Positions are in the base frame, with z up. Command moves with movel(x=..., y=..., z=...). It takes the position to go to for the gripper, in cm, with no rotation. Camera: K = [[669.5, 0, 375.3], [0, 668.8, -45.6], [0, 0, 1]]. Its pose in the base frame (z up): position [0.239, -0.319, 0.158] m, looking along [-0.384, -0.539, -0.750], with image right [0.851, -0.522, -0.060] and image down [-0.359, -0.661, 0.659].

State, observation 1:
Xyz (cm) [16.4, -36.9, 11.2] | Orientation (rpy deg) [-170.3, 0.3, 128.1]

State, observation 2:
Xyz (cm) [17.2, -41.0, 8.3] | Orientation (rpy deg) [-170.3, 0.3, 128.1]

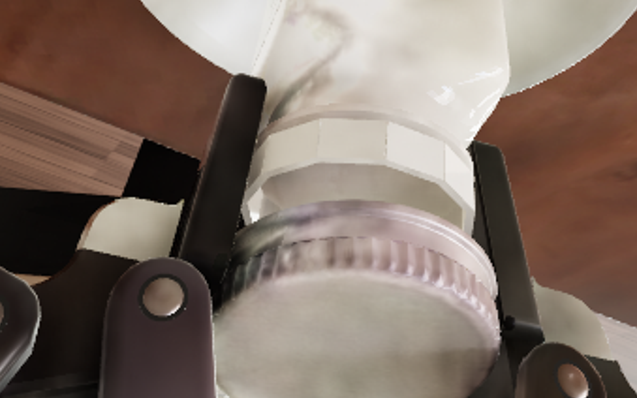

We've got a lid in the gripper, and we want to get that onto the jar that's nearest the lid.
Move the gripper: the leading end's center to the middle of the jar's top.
movel(x=17.3, y=-40.8, z=7.3)

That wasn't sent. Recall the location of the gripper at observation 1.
[16.4, -36.9, 11.2]
